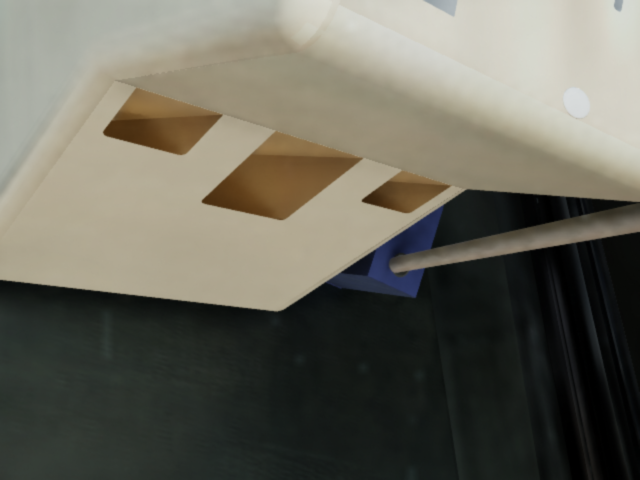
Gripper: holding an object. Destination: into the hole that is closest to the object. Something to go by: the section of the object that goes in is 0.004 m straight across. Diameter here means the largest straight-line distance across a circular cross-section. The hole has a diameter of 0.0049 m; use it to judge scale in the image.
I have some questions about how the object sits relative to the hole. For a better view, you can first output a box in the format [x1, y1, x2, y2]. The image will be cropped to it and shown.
[340, 190, 500, 350]
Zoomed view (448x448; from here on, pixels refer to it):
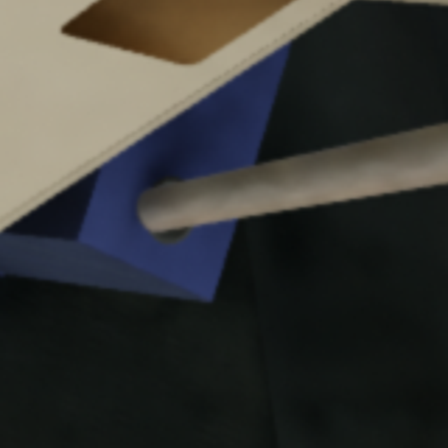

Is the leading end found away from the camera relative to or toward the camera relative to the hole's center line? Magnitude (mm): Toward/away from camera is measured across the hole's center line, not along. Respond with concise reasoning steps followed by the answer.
Leading end at x=146, y=211, hole at x=170, y=210
Gap along the axis ≈ 0.4 mm
Pushed straight in, it lands at x=143, y=211
Its miss has a component of 26.8 px toward the camera
Scale that way ≈ 9.36 px/mm
Offset = 26.8 / 9.36 = 2.9 mm
So: toward, 2.9 mm

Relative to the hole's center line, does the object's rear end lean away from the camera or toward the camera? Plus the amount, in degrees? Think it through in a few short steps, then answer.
Leading end at x=146, y=211
20 mm back along its center line: x=335, y=174
If it were straight, that would be at x=315, y=225
The difference has a component of 20.4 px away from the camera
At about 9.84 px/mm, that's 20.4 / 9.84 = 2.1 mm
Its rear end leans asin(2.1 / 20) = 6° that way, so its leading end points toward the camera
So: away, 6 degrees

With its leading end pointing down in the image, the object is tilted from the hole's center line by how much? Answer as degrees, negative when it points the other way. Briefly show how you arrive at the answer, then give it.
Leading end at x=146, y=211
20 mm back along its center line: x=335, y=174
If it were straight, that would be at x=315, y=225
The difference has a component of 52.2 px up in the image
At about 13.4 px/mm, that's 52.2 / 13.4 = 3.9 mm
Its rear end leans asin(3.9 / 20) = 11° that way, so its leading end points down in the image
So: 11
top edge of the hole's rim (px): x=173, y=180
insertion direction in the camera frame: [-0.54, -0.02, 0.84]
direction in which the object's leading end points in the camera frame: [-0.63, 0.17, 0.76]
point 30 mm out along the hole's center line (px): x=440, y=231
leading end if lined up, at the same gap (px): x=173, y=210
